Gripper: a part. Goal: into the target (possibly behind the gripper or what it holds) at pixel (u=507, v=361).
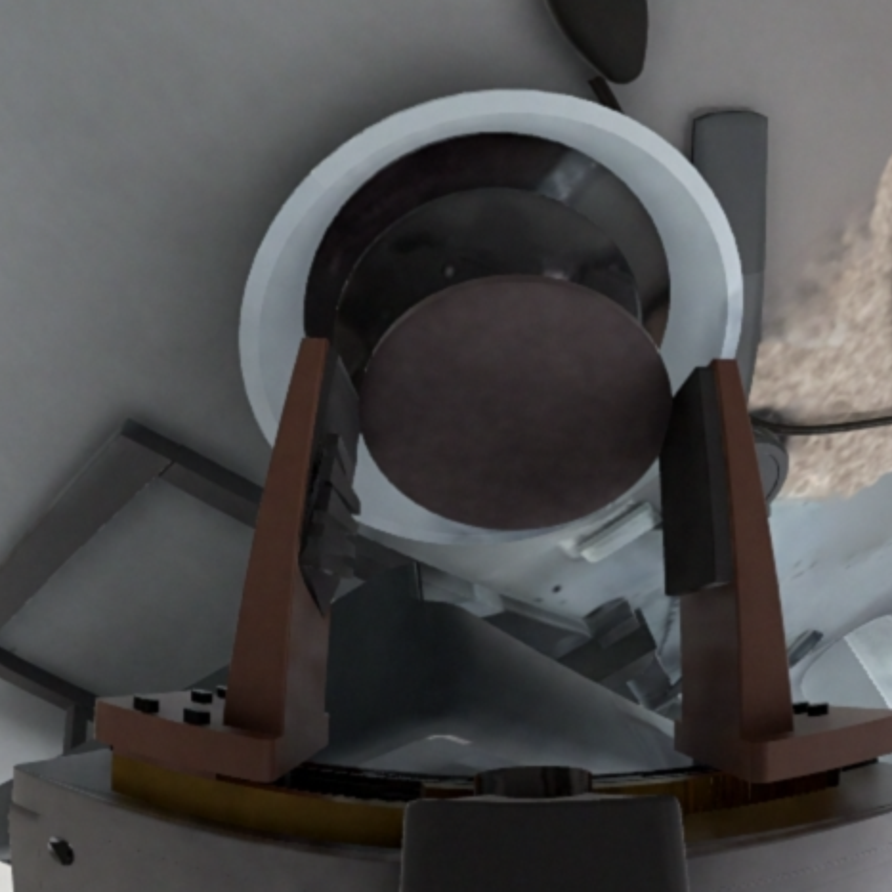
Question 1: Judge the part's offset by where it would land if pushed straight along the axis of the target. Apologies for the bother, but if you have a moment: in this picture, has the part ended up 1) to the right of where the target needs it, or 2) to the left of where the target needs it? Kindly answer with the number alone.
2

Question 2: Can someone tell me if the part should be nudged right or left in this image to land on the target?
It should be nudged right.

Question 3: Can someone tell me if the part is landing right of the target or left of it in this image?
It's landing left of it.

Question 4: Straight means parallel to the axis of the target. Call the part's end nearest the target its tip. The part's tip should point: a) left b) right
a

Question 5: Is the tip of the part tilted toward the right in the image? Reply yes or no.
yes

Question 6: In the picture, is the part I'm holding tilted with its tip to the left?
No
